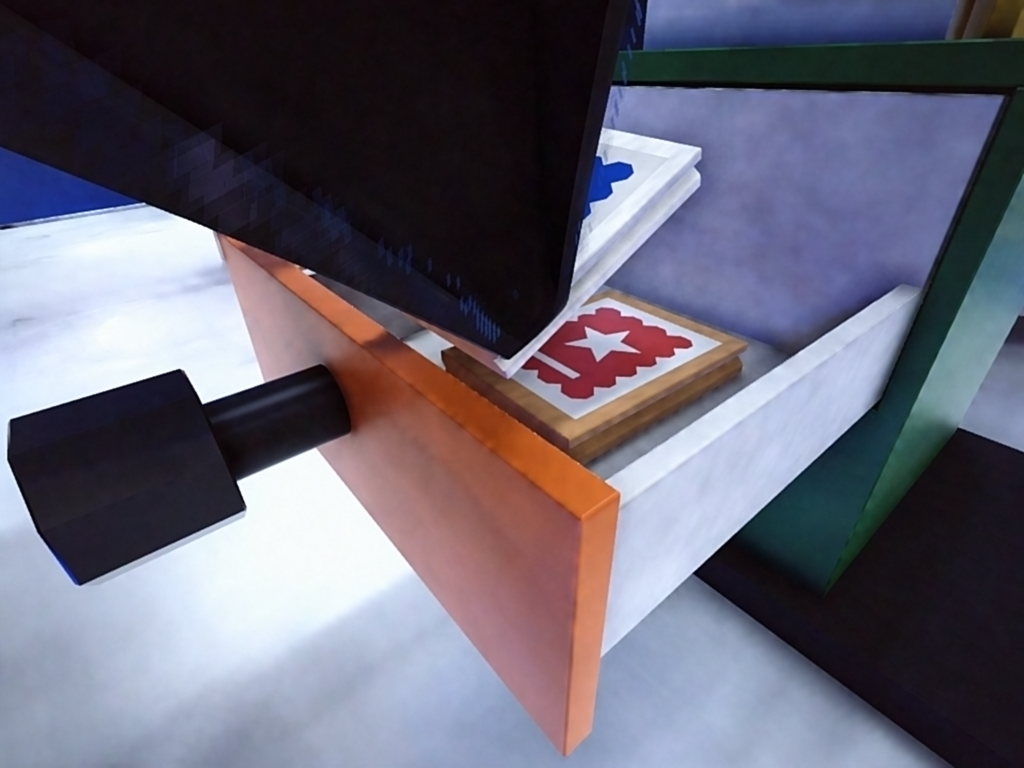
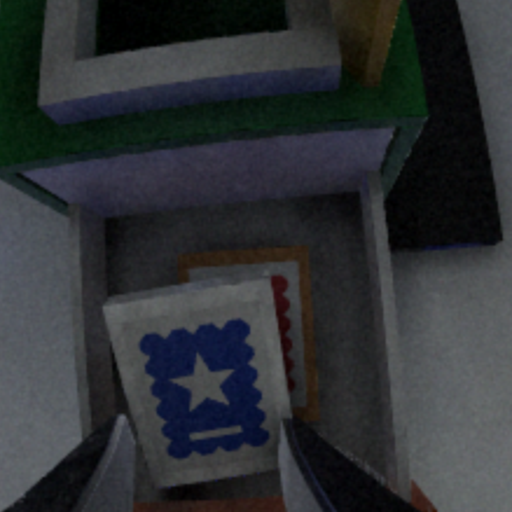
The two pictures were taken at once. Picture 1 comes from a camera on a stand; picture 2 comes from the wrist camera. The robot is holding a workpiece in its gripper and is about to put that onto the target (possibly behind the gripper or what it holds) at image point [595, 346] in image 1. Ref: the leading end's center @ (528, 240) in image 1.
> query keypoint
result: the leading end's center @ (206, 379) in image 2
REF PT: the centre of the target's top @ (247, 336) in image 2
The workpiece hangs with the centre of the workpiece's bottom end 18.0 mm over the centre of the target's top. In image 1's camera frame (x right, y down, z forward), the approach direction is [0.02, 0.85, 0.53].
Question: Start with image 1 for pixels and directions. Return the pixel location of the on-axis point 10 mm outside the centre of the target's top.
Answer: (600, 290)
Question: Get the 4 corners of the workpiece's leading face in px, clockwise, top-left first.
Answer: (367, 291), (542, 145), (701, 186), (508, 380)
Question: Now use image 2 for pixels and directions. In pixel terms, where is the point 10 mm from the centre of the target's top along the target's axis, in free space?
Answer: (242, 335)
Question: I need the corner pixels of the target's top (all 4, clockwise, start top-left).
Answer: (178, 252), (310, 244), (320, 422), (186, 427)
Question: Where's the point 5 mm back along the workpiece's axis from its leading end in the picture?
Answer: (206, 390)
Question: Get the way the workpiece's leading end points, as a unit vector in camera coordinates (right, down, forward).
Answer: [-0.13, -0.30, 0.95]
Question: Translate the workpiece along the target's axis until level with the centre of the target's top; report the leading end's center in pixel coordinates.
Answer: (220, 375)
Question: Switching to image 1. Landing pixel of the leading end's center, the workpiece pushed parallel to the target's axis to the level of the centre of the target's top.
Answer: (528, 347)
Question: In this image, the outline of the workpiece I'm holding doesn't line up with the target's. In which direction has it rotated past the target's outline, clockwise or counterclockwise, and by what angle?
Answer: Counterclockwise, 6°.
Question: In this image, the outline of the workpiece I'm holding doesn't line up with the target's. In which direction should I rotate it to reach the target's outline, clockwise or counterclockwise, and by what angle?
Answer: Clockwise, 6°.
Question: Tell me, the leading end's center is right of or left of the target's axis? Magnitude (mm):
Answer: left, 11 mm
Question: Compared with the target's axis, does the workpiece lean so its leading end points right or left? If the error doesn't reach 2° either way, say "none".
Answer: right
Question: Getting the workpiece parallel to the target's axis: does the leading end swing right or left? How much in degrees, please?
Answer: left, 11°
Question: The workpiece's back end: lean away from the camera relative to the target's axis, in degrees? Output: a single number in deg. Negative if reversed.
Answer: -22
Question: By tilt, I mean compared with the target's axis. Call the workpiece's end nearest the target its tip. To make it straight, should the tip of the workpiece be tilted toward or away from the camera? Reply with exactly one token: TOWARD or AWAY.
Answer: TOWARD
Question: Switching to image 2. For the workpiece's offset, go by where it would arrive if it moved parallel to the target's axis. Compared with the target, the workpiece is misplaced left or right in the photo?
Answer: Left
